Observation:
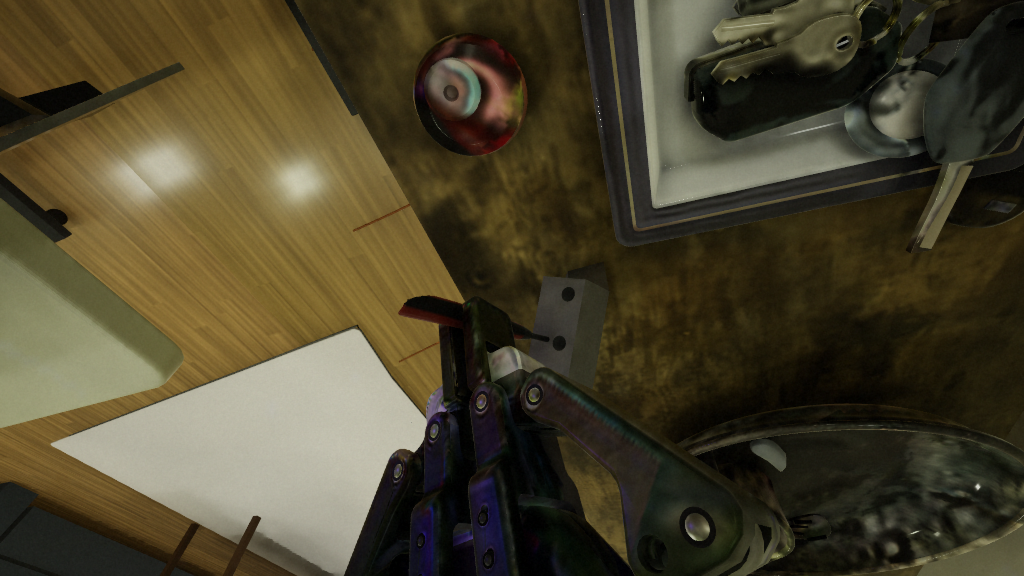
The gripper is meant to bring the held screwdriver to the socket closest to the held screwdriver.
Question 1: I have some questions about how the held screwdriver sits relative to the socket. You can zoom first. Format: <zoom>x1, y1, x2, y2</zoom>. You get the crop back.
<zoom>490, 290, 590, 390</zoom>
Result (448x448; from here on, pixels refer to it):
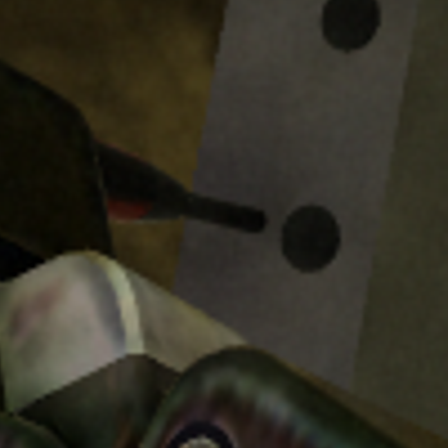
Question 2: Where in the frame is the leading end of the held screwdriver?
[255, 221]
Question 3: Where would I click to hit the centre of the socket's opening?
[309, 238]
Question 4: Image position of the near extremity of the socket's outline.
[339, 244]
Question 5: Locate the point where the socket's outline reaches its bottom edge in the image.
[303, 272]
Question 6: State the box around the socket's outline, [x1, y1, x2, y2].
[280, 204, 340, 272]
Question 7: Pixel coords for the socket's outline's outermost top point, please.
[316, 204]
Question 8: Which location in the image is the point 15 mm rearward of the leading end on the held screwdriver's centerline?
[180, 203]
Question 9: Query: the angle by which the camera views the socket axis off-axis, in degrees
30
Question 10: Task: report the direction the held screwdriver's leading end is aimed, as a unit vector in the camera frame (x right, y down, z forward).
[0.58, 0.22, 0.78]
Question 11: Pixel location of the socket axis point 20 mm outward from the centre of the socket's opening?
[207, 216]
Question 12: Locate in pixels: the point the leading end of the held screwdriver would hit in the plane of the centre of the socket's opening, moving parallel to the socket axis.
[255, 221]
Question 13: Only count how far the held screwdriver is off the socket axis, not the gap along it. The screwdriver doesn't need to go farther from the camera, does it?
No, it doesn't.
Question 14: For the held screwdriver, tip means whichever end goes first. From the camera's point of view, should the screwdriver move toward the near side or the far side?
Toward the near side.
